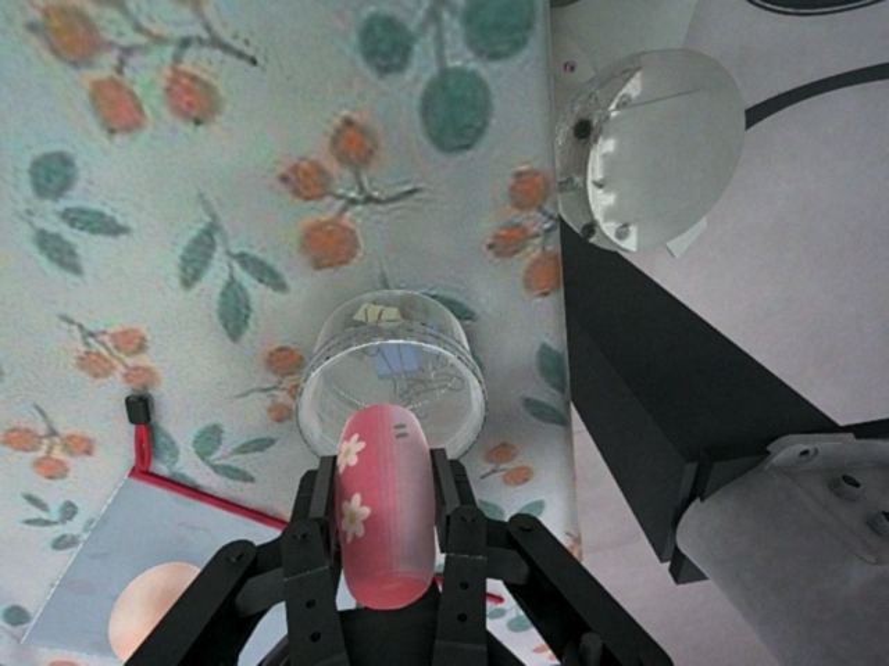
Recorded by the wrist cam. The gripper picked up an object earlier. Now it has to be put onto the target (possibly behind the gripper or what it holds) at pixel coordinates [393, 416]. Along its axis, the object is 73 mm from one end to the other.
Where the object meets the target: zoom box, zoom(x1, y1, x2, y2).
zoom(100, 116, 650, 666)
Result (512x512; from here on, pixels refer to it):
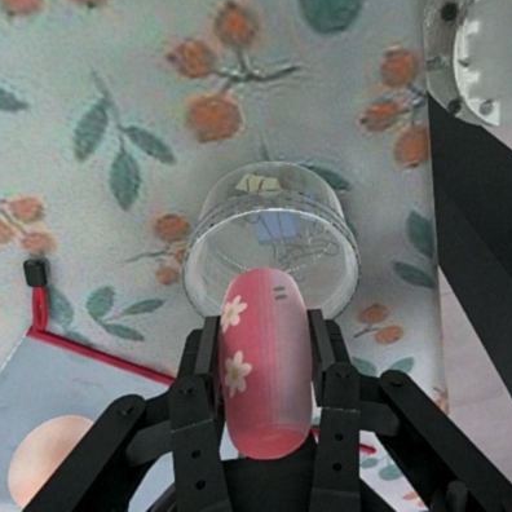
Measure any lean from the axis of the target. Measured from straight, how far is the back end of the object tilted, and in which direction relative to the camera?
11°, away from the camera
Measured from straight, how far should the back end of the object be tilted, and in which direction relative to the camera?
11°, toward the camera
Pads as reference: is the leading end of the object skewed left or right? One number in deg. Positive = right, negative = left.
-1
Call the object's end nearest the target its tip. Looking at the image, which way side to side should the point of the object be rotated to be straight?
Right
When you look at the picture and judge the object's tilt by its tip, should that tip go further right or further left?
The tip should go further right.
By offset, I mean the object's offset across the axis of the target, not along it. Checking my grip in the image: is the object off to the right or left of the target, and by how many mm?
Left, 6 mm
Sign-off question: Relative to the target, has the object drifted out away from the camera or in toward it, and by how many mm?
In toward the camera, 6 mm
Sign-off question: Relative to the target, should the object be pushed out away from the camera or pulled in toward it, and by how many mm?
Out away from the camera, 6 mm
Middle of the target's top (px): (273, 279)
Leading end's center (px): (262, 289)
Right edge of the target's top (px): (360, 278)
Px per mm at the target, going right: 1.9
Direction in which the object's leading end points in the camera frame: [-0.16, -0.66, 0.74]
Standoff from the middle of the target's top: 13 mm
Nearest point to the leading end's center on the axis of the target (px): (273, 297)
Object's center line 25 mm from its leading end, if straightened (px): (261, 328)
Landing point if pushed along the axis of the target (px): (262, 271)
